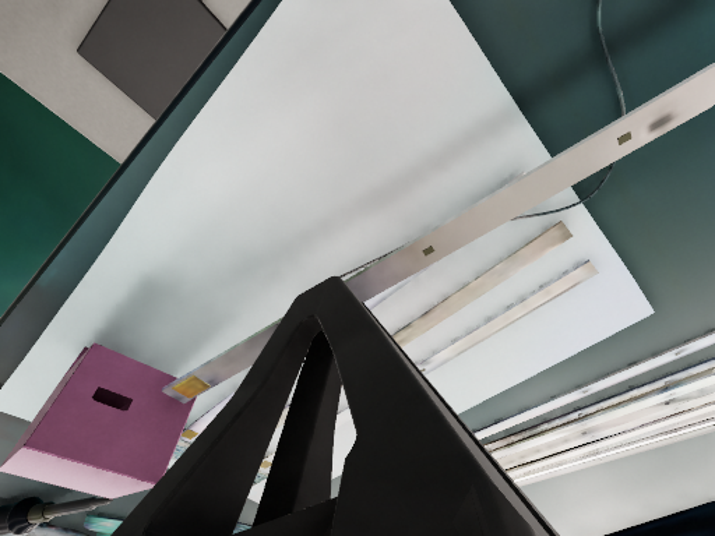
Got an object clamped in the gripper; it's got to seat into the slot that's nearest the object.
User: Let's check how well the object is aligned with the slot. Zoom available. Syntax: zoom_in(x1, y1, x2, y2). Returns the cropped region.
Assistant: zoom_in(30, 290, 260, 520)
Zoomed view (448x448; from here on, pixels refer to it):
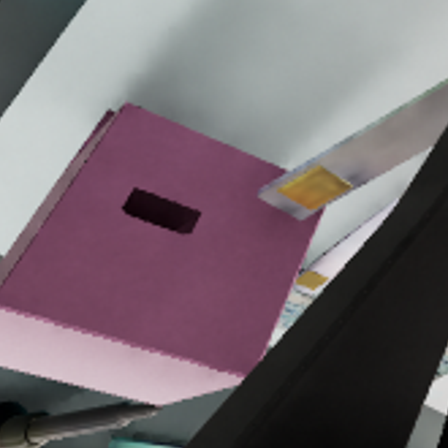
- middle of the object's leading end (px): (280, 205)
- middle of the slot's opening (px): (162, 212)
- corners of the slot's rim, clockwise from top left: (134, 186), (202, 212), (189, 237), (119, 212)
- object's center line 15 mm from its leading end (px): (346, 167)
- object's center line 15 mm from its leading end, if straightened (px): (319, 181)
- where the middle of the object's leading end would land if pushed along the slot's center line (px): (226, 237)
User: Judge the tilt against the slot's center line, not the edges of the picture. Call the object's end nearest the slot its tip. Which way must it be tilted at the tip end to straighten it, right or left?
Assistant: right
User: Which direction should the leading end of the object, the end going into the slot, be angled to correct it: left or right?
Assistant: right
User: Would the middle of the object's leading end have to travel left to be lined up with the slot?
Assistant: yes
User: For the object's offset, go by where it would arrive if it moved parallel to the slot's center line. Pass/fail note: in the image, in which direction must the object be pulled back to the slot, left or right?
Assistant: Left
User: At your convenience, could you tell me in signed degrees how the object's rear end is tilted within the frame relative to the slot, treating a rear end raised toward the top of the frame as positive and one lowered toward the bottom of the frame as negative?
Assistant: +14°
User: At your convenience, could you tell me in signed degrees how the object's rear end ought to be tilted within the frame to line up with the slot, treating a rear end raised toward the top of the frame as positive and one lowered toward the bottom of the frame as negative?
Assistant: -14°
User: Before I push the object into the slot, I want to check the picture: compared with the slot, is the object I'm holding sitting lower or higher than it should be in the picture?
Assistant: lower
